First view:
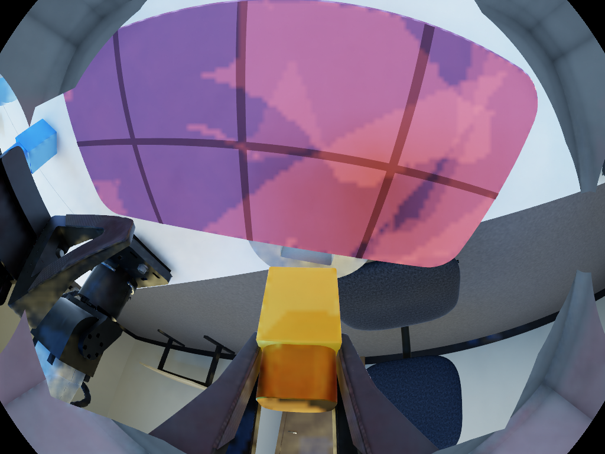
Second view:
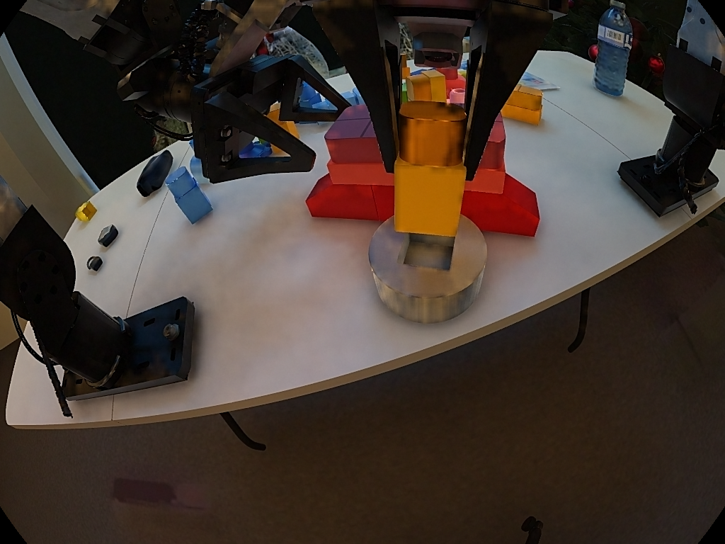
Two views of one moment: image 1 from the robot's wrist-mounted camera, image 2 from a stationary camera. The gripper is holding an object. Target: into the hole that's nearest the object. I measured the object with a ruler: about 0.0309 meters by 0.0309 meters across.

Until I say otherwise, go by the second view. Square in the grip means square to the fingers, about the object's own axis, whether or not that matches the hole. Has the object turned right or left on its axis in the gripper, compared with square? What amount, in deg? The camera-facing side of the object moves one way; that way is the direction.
2° right
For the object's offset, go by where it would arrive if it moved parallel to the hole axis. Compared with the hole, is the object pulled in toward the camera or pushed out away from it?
Pulled in
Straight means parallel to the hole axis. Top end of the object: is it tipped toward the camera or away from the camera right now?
away
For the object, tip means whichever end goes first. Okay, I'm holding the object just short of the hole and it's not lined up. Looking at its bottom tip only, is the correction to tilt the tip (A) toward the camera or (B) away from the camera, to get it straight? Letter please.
B
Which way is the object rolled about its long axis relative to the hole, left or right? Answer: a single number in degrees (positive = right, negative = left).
8
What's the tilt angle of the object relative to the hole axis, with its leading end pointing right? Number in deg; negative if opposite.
-6
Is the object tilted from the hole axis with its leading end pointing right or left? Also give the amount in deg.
6° left
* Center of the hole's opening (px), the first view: [308, 244]
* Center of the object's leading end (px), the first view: [302, 288]
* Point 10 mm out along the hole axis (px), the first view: [306, 258]
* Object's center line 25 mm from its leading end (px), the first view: [300, 332]
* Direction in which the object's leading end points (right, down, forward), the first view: [0.04, -0.60, 0.80]
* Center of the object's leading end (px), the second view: [426, 215]
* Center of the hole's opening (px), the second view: [427, 246]
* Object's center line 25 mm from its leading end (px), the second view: [429, 174]
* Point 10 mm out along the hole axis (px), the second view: [426, 234]
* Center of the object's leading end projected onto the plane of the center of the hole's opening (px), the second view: [428, 249]
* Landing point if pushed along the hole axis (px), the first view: [309, 247]
